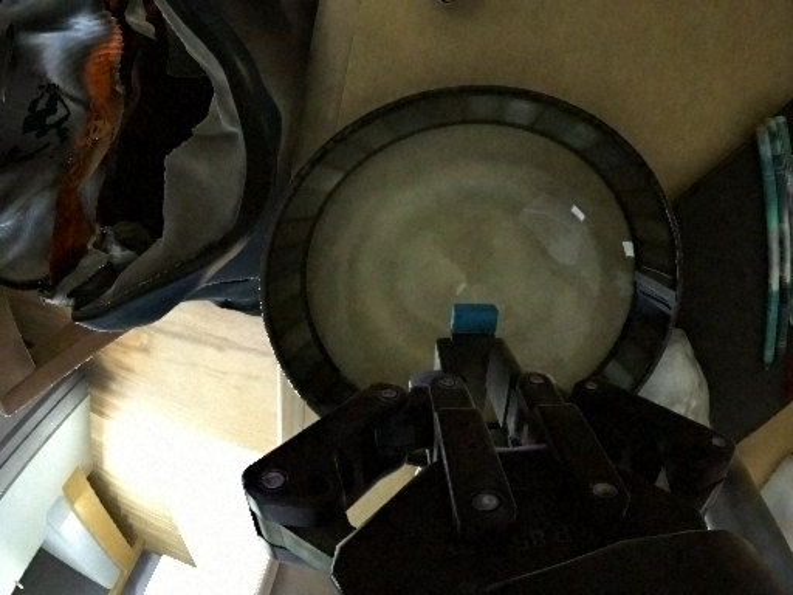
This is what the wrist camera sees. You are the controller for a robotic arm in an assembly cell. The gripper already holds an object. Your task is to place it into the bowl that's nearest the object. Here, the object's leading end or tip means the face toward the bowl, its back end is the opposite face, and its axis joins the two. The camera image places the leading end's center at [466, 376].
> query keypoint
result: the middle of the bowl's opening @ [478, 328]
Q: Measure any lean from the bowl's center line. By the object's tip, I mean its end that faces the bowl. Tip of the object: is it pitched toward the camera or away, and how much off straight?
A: Away, 4°
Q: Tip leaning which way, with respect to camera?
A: Away from the camera.
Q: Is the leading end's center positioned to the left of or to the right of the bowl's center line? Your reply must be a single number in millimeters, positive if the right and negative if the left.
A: -7.5
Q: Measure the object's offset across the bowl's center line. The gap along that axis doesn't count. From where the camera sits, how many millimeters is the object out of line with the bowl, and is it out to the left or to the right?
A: 7.5 mm, to the left
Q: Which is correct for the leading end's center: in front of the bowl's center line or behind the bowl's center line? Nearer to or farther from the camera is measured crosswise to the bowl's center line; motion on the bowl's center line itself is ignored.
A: Behind
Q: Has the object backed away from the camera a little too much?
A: Yes
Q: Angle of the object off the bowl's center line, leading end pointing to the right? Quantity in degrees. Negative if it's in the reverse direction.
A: -5
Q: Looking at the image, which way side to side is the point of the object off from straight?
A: Left
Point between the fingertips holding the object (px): [469, 356]
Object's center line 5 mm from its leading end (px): [468, 382]
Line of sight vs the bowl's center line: 32 degrees
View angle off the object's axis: 34 degrees
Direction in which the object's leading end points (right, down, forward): [0.03, -0.38, 0.93]
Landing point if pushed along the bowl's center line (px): [465, 365]
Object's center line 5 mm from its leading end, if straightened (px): [467, 383]
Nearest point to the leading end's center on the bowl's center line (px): [480, 338]
